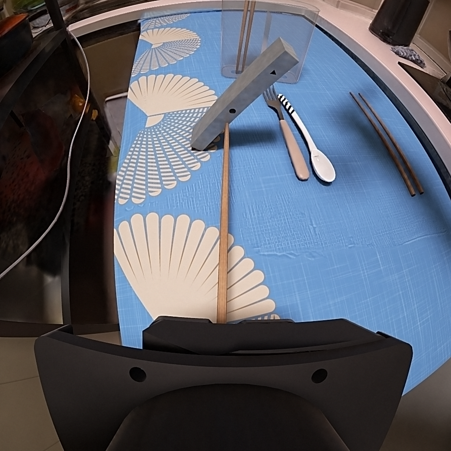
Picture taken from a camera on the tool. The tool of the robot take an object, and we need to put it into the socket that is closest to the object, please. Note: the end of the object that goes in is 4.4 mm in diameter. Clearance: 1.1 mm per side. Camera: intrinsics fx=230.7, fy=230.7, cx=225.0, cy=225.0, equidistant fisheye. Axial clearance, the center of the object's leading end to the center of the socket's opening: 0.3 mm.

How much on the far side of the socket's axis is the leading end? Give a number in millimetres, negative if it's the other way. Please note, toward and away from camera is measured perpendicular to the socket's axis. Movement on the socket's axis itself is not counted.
+17
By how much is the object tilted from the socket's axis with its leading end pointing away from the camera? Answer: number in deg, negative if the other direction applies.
+5
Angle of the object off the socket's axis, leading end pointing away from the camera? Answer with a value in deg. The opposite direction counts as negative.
+5
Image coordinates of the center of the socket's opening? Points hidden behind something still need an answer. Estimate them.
[232, 111]
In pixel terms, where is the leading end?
[227, 123]
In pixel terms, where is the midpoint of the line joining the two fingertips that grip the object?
[221, 338]
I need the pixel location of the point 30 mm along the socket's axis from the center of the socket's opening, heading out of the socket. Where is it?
[232, 131]
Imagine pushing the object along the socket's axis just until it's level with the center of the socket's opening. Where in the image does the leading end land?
[227, 123]
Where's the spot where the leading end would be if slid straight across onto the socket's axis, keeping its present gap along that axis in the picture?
[232, 111]
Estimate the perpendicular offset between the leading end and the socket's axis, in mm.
18
